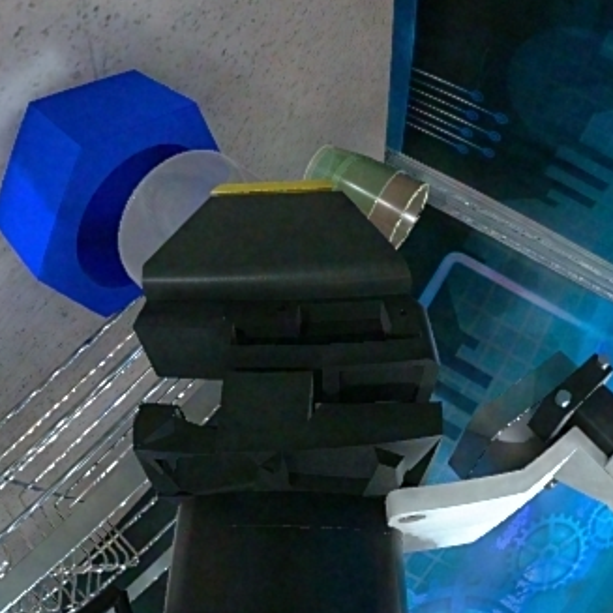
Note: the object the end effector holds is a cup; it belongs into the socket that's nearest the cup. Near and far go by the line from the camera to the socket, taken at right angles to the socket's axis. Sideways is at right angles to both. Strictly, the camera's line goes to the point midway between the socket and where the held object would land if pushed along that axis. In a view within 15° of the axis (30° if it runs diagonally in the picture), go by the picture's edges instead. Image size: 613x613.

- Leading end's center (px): [188, 224]
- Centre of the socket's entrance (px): [146, 219]
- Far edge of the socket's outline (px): [181, 245]
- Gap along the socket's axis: 11.8 mm
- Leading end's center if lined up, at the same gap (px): [162, 233]
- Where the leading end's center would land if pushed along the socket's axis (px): [172, 212]
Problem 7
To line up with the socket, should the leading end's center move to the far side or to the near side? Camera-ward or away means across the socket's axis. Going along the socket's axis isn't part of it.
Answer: Near side
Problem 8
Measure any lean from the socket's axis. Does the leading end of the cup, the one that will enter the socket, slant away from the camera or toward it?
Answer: away
